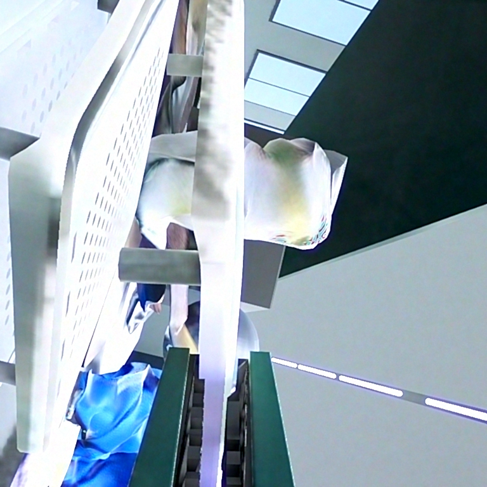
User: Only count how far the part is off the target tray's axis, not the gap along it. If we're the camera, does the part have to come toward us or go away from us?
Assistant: away from us
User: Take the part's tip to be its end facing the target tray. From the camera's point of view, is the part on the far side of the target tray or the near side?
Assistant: The near side
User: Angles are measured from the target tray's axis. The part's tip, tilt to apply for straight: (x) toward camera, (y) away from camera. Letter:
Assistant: x
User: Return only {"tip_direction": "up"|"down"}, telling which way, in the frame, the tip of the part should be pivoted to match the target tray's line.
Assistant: {"tip_direction": "up"}
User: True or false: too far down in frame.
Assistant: True
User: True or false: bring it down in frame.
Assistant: False
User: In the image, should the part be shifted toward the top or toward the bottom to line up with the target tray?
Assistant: Toward the top
